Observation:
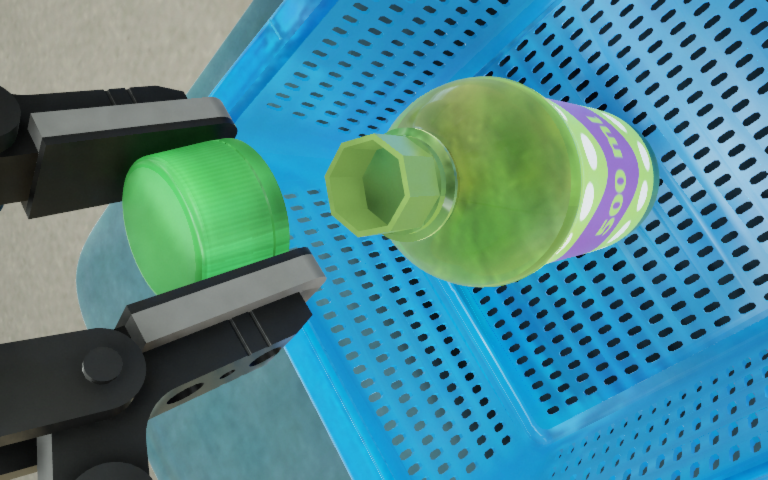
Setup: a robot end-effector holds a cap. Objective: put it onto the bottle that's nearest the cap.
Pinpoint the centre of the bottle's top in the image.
[365, 186]
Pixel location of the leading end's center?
[242, 214]
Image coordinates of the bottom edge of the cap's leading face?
[258, 287]
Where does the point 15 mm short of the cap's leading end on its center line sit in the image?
[174, 232]
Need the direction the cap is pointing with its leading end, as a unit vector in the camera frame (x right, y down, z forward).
[0.69, -0.25, 0.68]
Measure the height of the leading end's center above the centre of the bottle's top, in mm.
36 mm
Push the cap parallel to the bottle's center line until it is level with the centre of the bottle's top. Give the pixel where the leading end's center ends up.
[348, 206]
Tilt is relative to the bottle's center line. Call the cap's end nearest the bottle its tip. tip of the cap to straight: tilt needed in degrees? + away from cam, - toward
+12°
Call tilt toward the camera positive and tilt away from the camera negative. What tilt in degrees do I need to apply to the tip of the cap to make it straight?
-12°
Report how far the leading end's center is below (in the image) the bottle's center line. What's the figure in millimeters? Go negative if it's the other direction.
+5
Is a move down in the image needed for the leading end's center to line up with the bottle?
no
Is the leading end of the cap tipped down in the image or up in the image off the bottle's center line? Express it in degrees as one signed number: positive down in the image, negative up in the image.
-10
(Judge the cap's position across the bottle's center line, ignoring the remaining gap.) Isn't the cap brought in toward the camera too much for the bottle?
No
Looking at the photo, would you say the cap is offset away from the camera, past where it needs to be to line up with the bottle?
Yes
